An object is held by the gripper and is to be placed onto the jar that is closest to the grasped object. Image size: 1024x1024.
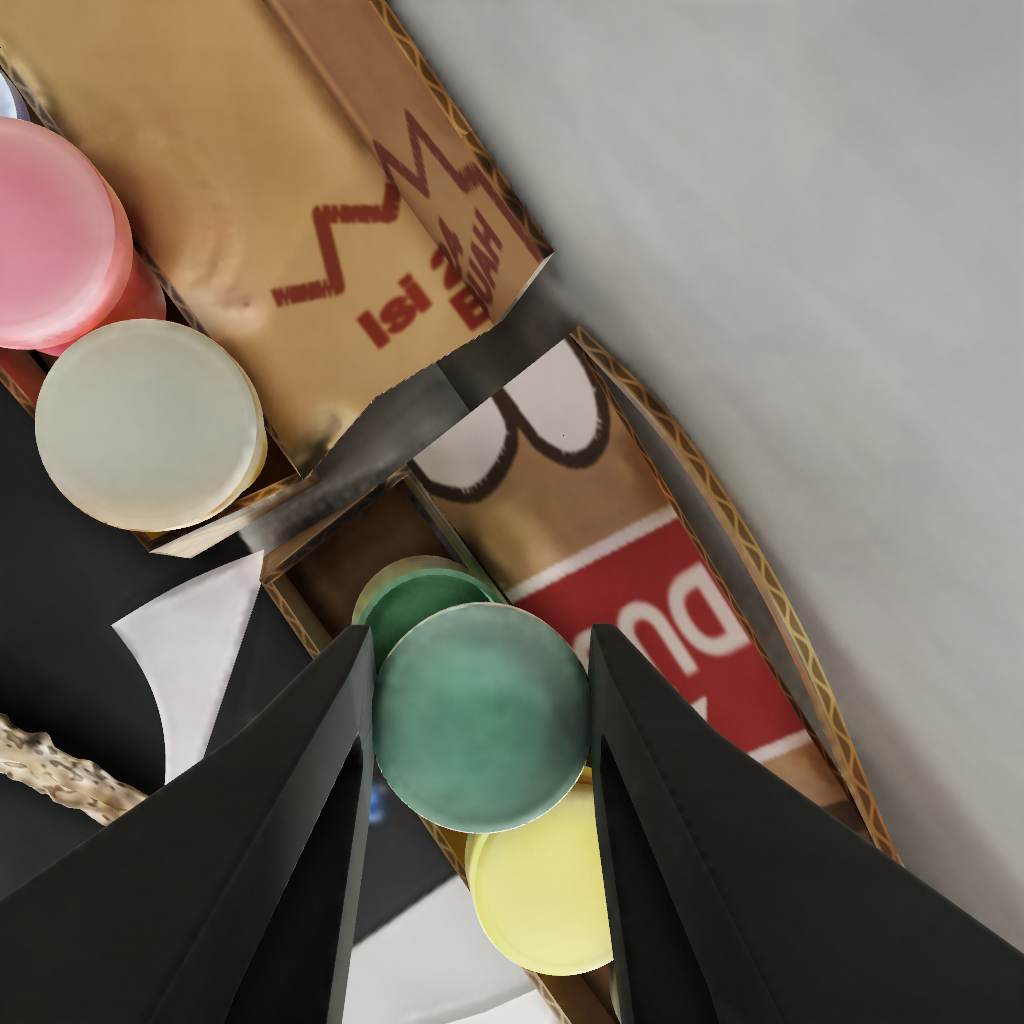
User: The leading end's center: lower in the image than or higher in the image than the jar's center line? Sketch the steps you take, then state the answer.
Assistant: Leading end at (482, 708), jar at (435, 650)
Gap along the axis ≈ 8.5 mm
Pushed straight on, it lands at (475, 695)
Its miss has a component of 46.1 px toward the bottom of the picture
Scale that way ≈ 6.5 px/mm
Offset = 46.1 / 6.5 = 7.1 mm
Final answer: lower
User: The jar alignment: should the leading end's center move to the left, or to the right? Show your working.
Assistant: Leading end at (482, 708), jar at (435, 650)
Gap along the axis ≈ 8.5 mm
Pushed straight on, it lands at (475, 695)
Its miss has a component of 39.4 px to the right
Scale that way ≈ 6.49 px/mm
Offset = 39.4 / 6.49 = 6.1 mm
Final answer: left
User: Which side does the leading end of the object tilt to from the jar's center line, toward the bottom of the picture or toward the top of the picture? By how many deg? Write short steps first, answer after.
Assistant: Leading end at (482, 708)
10 mm back along its center line: (482, 720)
If it were straight, that would be at (493, 725)
The difference has a component of 6.1 px toward the top of the picture
At about 7.51 px/mm, that's 6.1 / 7.51 = 0.8 mm
Its tail end leans asin(0.8 / 10) = 5° that way, so its leading end points toward the bottom of the picture
Final answer: 5° down
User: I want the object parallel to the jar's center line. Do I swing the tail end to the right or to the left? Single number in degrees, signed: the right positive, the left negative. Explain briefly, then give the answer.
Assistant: Leading end at (482, 708)
10 mm back along its center line: (482, 720)
If it were straight, that would be at (493, 725)
The difference has a component of 10.5 px to the left
At about 7.46 px/mm, that's 10.5 / 7.46 = 1.4 mm
Its tail end leans asin(1.4 / 10) = 8° that way, so its leading end points to the right
Final answer: 8
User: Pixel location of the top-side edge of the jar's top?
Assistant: (435, 567)
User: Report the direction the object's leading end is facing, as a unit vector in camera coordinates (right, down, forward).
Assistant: [-0.03, 0.07, 1.00]
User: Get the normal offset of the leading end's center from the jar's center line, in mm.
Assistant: 9.3
